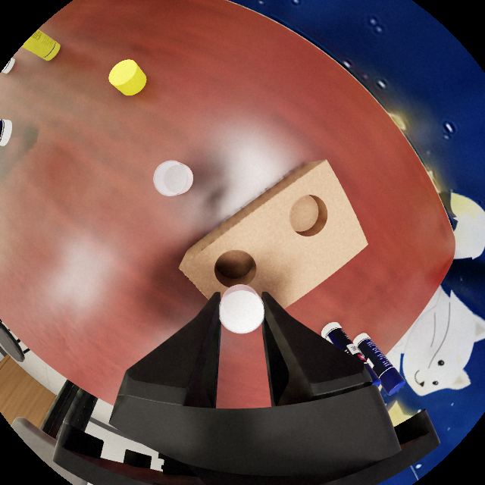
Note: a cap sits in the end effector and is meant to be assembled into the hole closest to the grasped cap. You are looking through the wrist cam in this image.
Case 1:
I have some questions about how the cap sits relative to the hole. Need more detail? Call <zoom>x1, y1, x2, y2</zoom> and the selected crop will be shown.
<zoom>160, 200, 310, 350</zoom>
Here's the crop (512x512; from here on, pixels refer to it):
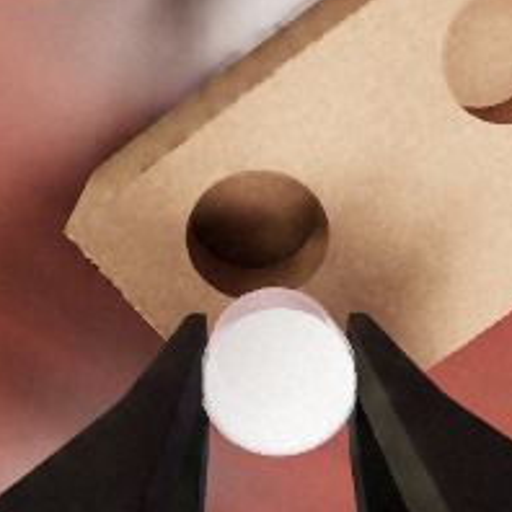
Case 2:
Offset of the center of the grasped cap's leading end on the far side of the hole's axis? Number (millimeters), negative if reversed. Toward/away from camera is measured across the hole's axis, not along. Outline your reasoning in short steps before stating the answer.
Leading end at (275, 352), hole at (257, 238)
Gap along the axis ≈ 14.1 mm
Pushed straight in, it lands at (269, 315)
Its miss has a component of 78.2 px away from the camera
Scale that way ≈ 4.34 px/mm
Offset = 78.2 / 4.34 = 18.0 mm
Answer: 18.0
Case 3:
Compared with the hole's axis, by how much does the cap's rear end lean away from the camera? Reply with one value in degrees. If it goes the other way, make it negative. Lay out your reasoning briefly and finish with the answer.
If it were straight, the cap would be seen about 34° from end-on
It's seen about 11° from end-on
Its rear end leans 34 - 11 = 23° towards the camera, so its leading end points away from the camera
Answer: -23
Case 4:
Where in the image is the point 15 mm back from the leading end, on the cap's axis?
(277, 369)
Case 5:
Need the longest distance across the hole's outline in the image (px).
144
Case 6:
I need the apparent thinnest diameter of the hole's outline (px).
130
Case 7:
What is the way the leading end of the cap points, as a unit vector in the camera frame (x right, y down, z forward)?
[-0.04, 0.10, 0.99]
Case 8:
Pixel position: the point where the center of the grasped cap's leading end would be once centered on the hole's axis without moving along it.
(262, 270)
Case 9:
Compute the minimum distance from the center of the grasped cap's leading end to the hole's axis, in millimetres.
18.0
